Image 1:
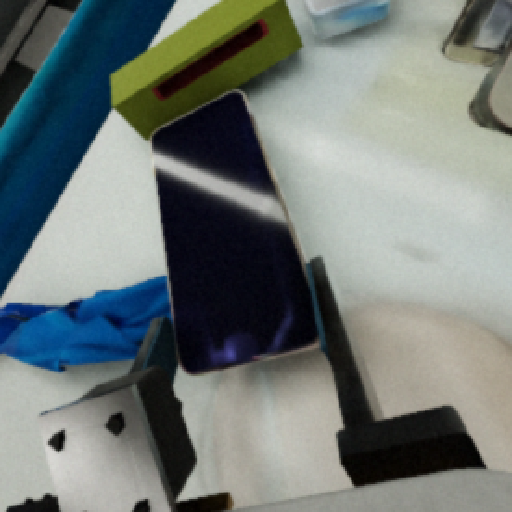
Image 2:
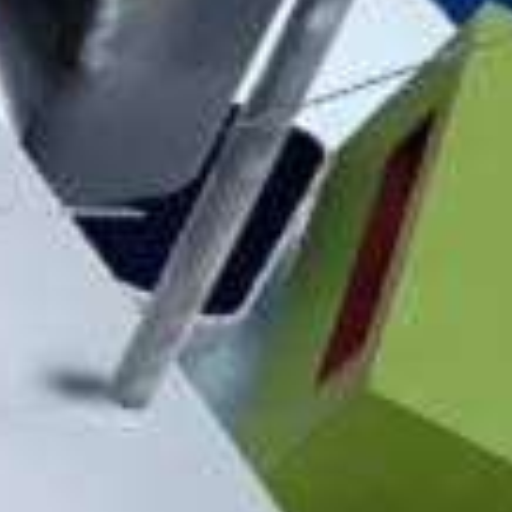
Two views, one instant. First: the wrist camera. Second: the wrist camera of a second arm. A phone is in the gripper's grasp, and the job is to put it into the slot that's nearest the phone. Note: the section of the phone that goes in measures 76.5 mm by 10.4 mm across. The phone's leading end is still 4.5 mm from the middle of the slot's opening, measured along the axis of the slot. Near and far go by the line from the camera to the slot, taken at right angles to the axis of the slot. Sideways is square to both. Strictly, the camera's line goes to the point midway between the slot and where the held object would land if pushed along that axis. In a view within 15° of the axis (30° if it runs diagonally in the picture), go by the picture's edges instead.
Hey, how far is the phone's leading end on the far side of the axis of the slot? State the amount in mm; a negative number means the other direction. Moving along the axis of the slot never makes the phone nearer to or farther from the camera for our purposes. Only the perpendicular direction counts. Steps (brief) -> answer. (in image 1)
Image 1: leading end at x=195, y=113, slot at x=209, y=62
Image 2: leading end at x=279, y=255, slot at x=377, y=245
Let g be the gap along the axis, d the offset away from image 1's camera, and s the offset to the right in image 1
s ≈ -20.6 mm
In image 1 it looks 27.8 mm out along the axis: 0.53 g + 0.85 d + 0.07 s = 27.8
In image 2 it looks 14.2 mm out along the axis: 0.96 g + 0.18 d - 0.2 s = 14.2
Solving: g = 4.6 mm, d = 31.5 mm
So: 31.5
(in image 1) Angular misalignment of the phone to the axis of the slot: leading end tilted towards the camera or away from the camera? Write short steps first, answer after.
If it were straight, the phone would be seen about 38° from end-on
It's seen about 48° from end-on
Its back end leans 48 - 38 = 10° away from the camera, so its leading end points towards the camera
So: Towards
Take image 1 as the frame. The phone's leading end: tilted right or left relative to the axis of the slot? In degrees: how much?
Right, 4°
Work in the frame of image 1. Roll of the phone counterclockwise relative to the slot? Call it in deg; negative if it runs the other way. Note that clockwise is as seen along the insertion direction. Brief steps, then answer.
Across its leading end, its midline runs from x=156, y=133 to x=238, y=91
Matched to the slot, that would run from x=156, y=133 to x=238, y=91
So it's rolled about 0°
So: 0
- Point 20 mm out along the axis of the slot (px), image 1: x=216, y=78
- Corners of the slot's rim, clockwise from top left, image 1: x=155, y=87, x=258, y=21, x=265, y=35, x=164, y=98
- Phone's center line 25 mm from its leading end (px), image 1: x=202, y=140
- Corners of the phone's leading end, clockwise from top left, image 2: x=341, y=151, x=245, y=323, x=215, y=361, x=311, y=191
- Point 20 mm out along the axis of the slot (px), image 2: x=286, y=198
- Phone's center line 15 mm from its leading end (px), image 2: x=209, y=227
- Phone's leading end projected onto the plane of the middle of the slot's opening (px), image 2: x=298, y=264
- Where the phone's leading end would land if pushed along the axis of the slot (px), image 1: x=194, y=109
